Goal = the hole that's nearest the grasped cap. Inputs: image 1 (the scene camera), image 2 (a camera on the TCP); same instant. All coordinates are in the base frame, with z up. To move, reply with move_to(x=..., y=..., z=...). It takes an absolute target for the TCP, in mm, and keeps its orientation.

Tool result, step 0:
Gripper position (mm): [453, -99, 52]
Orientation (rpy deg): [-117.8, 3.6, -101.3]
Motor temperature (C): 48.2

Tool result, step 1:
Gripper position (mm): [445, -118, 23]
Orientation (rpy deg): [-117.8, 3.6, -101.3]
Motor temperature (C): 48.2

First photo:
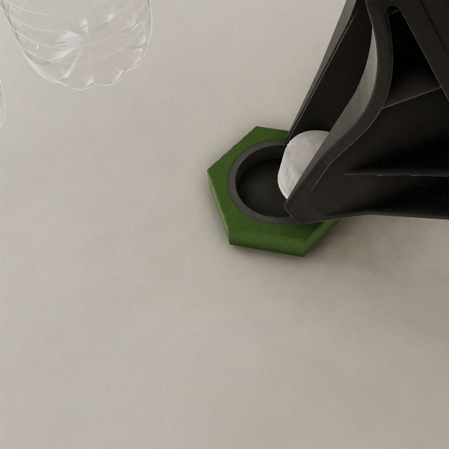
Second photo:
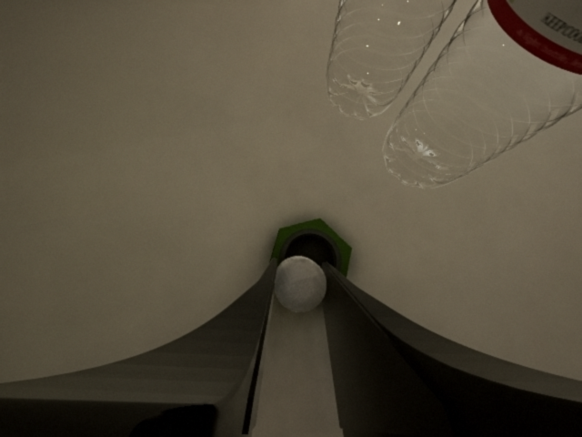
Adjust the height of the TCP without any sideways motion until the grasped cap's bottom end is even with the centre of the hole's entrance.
move_to(x=445, y=-118, z=13)

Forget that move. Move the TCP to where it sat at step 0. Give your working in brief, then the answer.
Now at [445, -118, 23]
Move by [8, 19, 29]
x: 445 + 8 = 453
y: -118 + 19 = -99
z: 23 + 29 = 52
Answer: move_to(x=453, y=-99, z=52)
